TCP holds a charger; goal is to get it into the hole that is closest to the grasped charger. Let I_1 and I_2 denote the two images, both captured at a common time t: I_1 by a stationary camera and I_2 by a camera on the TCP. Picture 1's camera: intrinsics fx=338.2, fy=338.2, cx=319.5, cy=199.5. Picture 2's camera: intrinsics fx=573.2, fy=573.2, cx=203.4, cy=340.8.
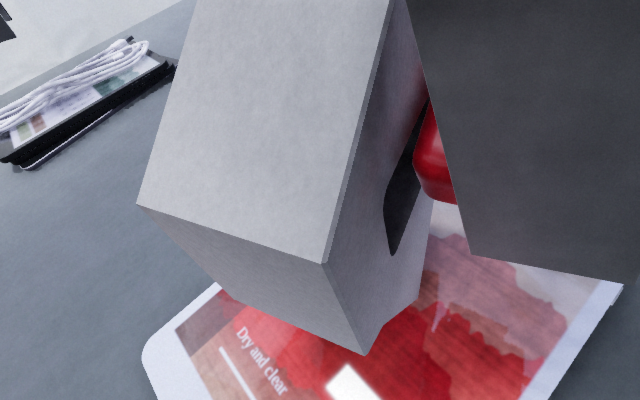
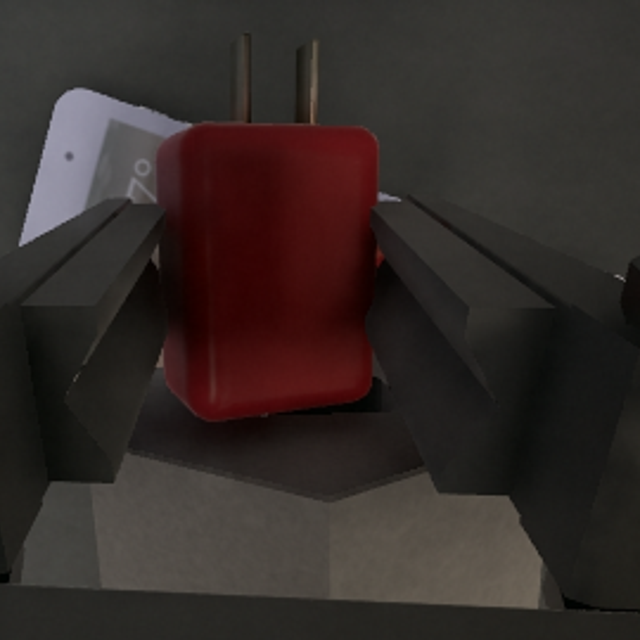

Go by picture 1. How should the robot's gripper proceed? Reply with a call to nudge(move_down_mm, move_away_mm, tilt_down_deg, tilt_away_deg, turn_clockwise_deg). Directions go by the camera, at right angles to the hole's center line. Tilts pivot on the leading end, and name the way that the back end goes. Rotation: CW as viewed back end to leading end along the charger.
nudge(14.9, 3.7, -1, 1, 22)
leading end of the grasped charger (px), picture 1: [433, 116]
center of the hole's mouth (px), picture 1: [411, 176]
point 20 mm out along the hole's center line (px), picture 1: [497, 190]
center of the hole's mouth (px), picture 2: [299, 393]
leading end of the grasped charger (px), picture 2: [265, 398]
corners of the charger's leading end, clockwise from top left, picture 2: [167, 393], [316, 375], [371, 404], [198, 429]
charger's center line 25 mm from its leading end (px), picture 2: [264, 268]
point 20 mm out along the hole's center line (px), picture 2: [297, 301]
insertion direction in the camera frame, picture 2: [0.06, 0.97, 0.22]
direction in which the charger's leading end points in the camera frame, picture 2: [0.03, 0.98, 0.22]
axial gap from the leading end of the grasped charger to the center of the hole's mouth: 3.5 mm
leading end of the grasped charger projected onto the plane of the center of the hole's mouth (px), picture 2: [265, 415]
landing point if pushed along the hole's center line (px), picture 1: [418, 115]
